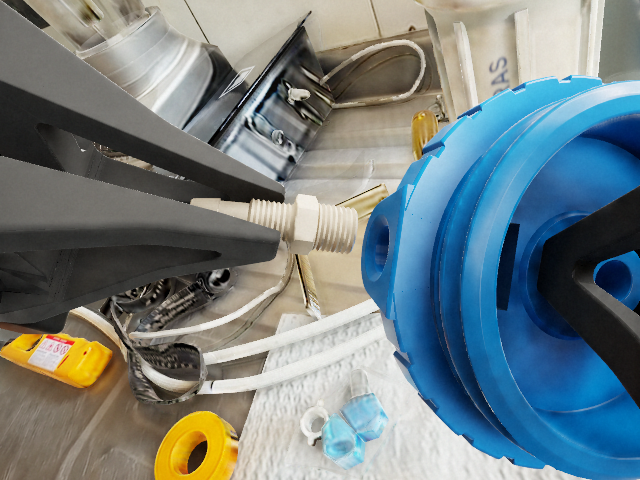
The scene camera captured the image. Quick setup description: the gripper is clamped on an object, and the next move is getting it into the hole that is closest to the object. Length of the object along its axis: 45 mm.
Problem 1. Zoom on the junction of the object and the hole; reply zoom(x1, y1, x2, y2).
zoom(190, 120, 430, 360)
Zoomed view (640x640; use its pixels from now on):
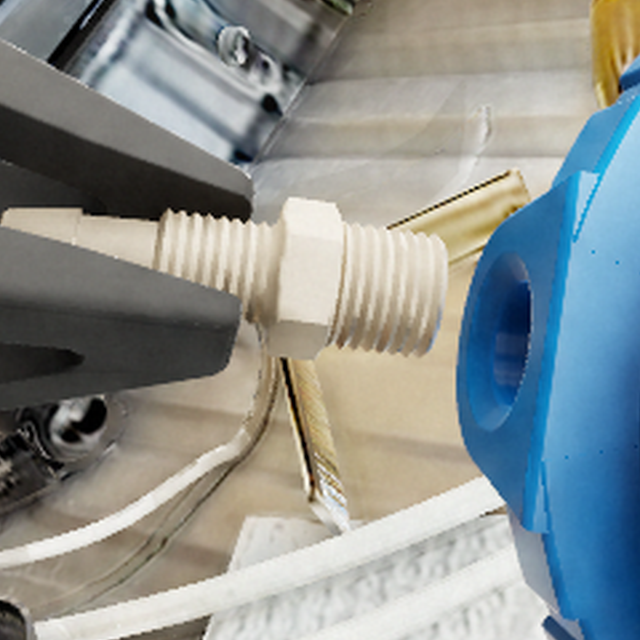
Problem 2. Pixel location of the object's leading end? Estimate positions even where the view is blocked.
(431, 297)
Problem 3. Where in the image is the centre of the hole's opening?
(496, 341)
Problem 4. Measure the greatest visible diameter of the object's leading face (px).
126 px
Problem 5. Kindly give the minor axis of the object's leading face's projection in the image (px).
28 px
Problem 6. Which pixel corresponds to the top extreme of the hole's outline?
(508, 260)
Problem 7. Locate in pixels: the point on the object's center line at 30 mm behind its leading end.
(147, 258)
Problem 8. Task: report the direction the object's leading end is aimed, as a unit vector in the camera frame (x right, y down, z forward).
[0.98, 0.13, 0.15]
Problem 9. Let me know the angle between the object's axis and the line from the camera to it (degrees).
77 deg
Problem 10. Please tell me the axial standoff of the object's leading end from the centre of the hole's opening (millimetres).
7.2 mm
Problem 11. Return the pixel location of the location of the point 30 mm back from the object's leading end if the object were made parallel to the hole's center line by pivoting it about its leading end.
(147, 256)
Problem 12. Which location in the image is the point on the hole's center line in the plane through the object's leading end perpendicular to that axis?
(431, 332)
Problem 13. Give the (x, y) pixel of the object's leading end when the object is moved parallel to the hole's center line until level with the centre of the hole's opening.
(496, 306)
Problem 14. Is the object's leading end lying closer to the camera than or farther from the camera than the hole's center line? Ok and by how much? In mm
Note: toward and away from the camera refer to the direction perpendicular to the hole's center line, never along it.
farther, 1.8 mm
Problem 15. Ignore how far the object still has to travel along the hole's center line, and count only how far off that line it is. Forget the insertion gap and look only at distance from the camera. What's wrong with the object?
Too far from the camera.
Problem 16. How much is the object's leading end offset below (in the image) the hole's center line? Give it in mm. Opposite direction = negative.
-3.7
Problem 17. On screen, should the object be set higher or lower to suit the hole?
lower
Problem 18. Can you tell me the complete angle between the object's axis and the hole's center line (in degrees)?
3 deg
